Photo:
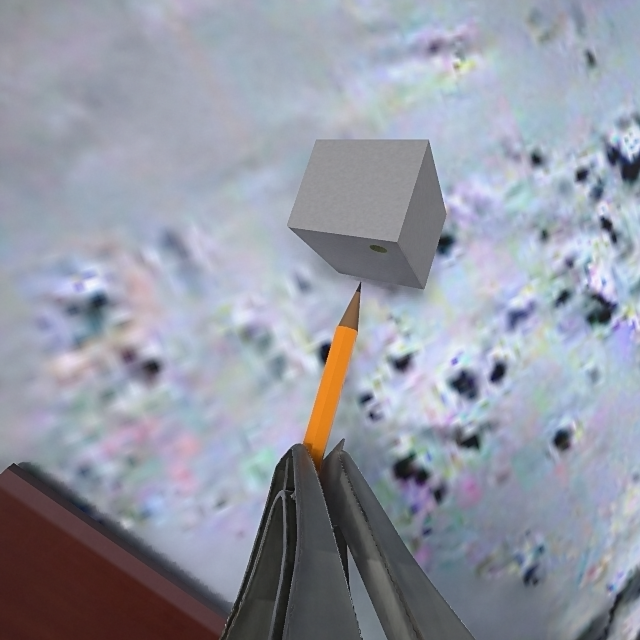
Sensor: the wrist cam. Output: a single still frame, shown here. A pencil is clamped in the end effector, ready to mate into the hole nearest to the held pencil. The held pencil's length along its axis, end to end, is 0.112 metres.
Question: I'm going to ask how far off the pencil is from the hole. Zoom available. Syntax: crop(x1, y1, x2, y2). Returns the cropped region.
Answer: crop(300, 200, 460, 360)
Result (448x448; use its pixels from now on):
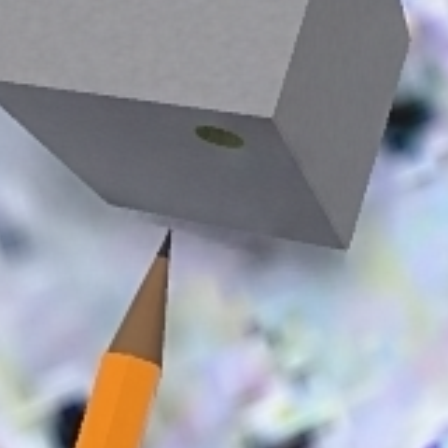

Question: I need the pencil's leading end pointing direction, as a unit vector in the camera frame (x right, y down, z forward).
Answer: [0.28, -0.94, 0.19]

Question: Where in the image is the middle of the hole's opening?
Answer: (219, 137)

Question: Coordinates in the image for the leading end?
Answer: (171, 228)

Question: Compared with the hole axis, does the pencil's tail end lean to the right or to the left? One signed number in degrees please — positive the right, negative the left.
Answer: 2

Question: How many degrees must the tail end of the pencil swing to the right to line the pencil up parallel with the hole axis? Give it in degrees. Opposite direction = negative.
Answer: -2

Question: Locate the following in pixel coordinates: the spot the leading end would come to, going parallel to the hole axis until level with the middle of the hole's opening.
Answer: (197, 144)

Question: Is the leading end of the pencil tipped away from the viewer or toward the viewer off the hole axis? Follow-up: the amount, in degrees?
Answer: away, 5°

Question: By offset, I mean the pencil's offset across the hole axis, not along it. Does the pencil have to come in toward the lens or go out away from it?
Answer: in
